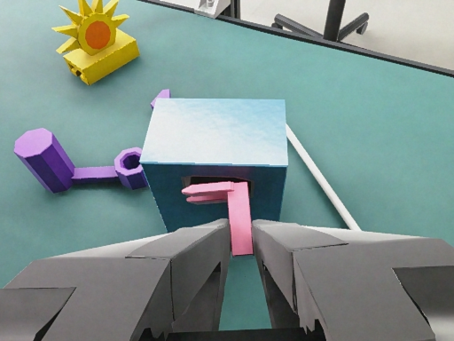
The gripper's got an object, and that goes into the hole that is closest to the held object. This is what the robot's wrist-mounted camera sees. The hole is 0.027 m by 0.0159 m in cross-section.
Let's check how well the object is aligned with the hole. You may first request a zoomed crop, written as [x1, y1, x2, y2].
[140, 100, 290, 250]
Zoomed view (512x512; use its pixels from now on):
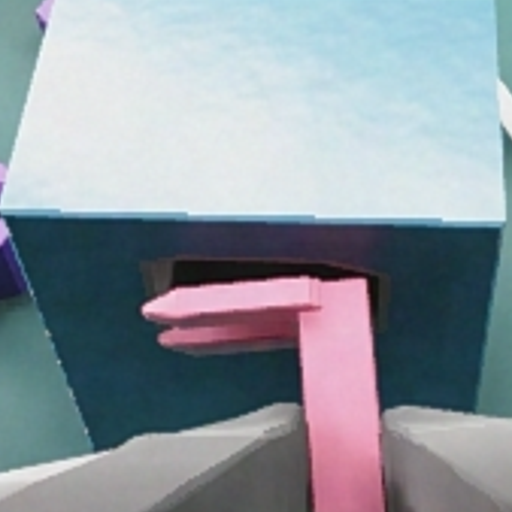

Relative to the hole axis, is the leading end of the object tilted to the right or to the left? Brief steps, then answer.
Leading end at [259, 303]
10 mm back along its center line: [263, 386]
If it were straight, that would be at [251, 378]
The difference has a component of 12.8 px to the right
At about 8.97 px/mm, that's 12.8 / 8.97 = 1.4 mm
Its tail end leans asin(1.4 / 10) = 8° that way, so its leading end points to the left
Answer: left

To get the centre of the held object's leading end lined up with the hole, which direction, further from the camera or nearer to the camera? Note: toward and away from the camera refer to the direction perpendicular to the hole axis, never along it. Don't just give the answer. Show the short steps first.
Leading end at [259, 303], hole at [267, 300]
Gap along the axis ≈ 4.1 mm
Pushed straight in, it lands at [262, 274]
Its miss has a component of 24.7 px nearer to the camera
Scale that way ≈ 4.71 px/mm
Offset = 24.7 / 4.71 = 5.2 mm
Answer: further

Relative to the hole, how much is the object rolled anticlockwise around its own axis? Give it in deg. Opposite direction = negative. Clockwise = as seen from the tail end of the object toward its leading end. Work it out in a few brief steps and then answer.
Across its leading end, its midline runs from [152, 313] to [366, 294]
Matched to the hole, that would run from [151, 312] to [366, 295]
So it's rolled about 2° anticlockwise
Answer: 2

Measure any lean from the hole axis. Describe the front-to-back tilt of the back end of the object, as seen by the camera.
Leaning away from the camera

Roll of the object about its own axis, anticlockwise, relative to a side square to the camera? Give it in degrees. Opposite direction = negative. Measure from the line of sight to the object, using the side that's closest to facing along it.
5
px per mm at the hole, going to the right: 8.2
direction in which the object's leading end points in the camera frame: [-0.06, -0.91, 0.41]
